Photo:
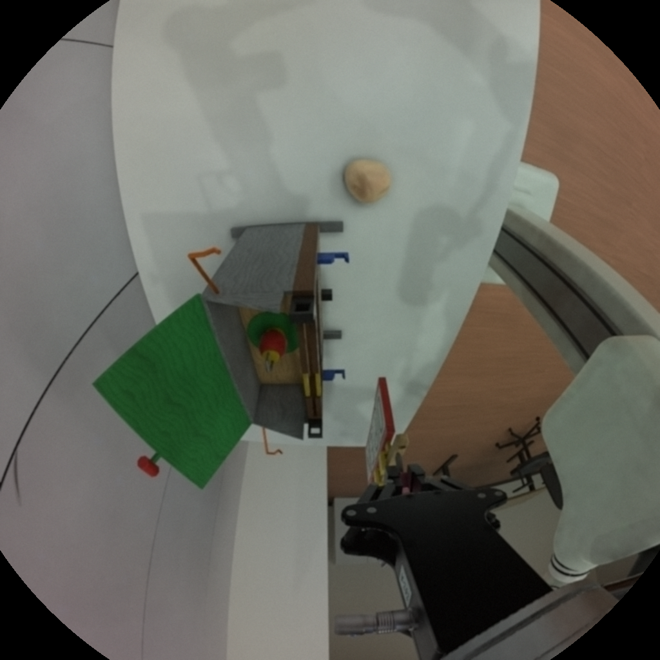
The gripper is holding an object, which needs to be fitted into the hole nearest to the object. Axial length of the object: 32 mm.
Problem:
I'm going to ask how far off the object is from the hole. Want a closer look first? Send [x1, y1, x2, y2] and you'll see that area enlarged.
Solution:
[340, 420, 440, 520]
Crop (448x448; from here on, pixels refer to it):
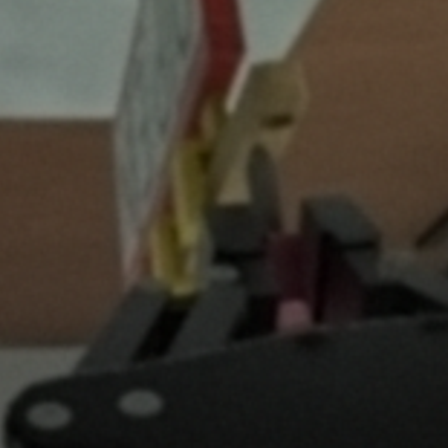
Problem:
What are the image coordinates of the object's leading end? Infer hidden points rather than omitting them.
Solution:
(257, 144)
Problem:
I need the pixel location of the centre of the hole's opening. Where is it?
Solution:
(275, 122)
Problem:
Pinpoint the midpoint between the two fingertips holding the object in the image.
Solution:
(270, 242)
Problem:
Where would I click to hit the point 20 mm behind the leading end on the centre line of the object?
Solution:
(270, 251)
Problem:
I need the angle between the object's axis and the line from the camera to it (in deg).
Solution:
67°
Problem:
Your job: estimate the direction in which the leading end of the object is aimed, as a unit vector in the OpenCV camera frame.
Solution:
[0.02, -0.65, 0.76]
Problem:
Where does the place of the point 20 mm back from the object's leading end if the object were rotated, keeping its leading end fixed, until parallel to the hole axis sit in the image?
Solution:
(273, 251)
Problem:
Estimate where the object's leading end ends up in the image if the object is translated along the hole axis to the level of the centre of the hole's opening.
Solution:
(254, 121)
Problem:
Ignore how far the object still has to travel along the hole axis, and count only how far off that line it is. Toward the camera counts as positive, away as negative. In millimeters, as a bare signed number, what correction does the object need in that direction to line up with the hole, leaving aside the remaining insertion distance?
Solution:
-2.0
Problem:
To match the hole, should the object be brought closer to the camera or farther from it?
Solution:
Farther
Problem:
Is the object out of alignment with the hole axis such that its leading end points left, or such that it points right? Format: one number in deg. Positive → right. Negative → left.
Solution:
1
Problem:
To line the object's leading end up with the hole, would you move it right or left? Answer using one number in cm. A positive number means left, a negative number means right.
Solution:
-0.36
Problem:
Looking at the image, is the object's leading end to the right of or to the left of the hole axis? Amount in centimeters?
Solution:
Left, 0.36 cm
